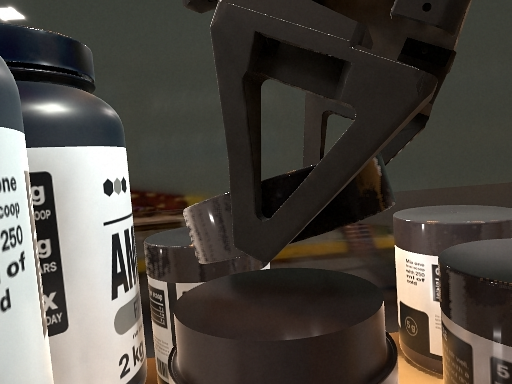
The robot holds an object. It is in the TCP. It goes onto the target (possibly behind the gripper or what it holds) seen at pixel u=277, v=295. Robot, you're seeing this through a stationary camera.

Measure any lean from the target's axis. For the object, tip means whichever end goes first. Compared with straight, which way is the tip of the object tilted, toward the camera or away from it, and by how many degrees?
Toward the camera, 6°

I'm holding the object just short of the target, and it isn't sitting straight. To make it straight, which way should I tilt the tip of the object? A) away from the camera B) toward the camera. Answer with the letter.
A

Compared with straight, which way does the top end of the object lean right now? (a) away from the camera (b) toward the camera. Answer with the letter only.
a

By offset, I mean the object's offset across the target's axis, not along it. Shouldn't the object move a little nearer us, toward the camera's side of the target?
Yes

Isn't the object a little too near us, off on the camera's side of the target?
No

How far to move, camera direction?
23 mm toward the camera.

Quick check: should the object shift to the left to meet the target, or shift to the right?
It should shift to the left.

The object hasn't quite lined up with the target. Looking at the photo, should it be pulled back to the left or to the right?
It should be pulled back to the left.

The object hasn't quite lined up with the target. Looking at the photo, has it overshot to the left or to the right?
It has overshot to the right.

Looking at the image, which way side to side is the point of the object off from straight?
Right

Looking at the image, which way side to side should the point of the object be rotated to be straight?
Left
